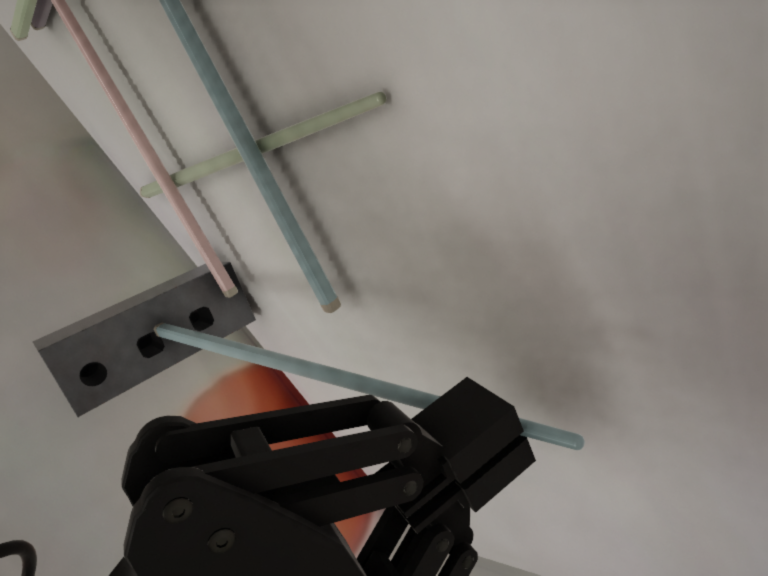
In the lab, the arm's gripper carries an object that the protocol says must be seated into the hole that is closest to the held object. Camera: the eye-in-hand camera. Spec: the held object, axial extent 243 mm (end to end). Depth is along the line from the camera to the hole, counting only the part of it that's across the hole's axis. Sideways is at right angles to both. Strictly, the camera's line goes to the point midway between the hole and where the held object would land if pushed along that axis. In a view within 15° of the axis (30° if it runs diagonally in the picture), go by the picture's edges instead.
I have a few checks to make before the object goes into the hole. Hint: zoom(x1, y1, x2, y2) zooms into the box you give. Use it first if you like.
zoom(100, 270, 200, 370)
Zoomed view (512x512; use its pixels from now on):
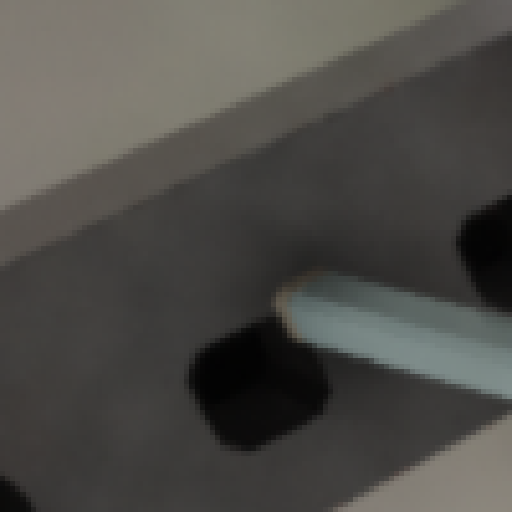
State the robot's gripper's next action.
Swing the object's tail end 3° toward the bottom of the picture and 5° to the near side, pivoting on its leading end. Shift the object 9.7 mm toward the bottom of the picture. Then guide it straight in.
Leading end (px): (309, 304)
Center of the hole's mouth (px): (260, 383)
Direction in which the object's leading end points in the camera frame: [-0.69, -0.04, 0.72]
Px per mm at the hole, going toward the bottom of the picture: 9.7
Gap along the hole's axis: 1.0 mm
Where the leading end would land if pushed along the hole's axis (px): (306, 303)
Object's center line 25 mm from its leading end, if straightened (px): (376, 332)
